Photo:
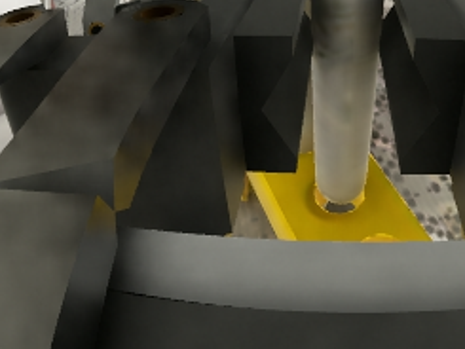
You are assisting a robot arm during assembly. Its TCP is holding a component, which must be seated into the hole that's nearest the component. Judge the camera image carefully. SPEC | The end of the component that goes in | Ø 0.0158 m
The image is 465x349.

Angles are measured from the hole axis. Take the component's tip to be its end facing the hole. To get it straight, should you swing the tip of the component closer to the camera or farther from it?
farther
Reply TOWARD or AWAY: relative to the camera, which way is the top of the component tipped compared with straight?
AWAY
